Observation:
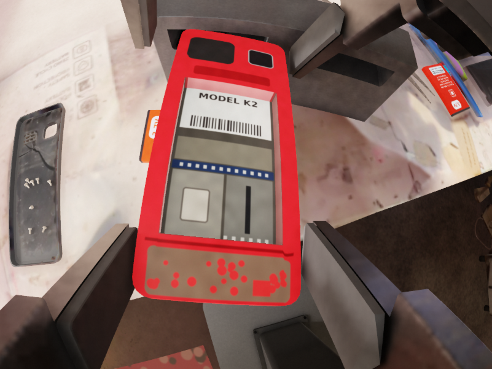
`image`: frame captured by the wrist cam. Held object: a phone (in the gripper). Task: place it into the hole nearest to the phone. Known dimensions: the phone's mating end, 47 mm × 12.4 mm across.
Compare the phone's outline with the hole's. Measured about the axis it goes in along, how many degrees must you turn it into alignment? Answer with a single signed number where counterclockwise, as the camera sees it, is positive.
+10 degrees
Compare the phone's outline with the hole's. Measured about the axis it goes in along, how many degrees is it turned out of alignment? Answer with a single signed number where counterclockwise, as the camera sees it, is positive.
-10 degrees
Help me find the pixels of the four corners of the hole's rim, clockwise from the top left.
[166, 29], [268, 37], [264, 57], [172, 49]
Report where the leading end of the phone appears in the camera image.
[232, 45]
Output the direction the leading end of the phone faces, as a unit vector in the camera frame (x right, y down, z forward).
[0.05, -0.96, 0.27]
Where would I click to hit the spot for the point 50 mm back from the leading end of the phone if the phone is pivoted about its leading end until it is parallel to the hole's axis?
[214, 135]
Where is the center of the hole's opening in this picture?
[217, 41]
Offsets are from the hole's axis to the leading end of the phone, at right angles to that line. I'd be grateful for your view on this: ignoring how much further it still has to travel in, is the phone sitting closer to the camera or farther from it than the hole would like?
closer
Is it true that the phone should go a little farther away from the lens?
Yes
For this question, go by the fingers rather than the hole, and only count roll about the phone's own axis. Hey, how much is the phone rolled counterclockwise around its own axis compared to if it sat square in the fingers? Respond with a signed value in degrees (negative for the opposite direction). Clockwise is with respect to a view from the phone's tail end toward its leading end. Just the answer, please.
-10
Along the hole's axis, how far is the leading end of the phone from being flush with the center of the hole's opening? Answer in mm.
11 mm
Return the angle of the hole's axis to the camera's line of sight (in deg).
47 degrees
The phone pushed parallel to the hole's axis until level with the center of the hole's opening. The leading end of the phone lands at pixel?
[235, 30]
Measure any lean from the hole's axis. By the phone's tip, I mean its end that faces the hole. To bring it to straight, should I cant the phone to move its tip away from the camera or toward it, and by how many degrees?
Tip toward the camera, 13°
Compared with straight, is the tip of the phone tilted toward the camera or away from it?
The tip is tilted 13° away from the camera.
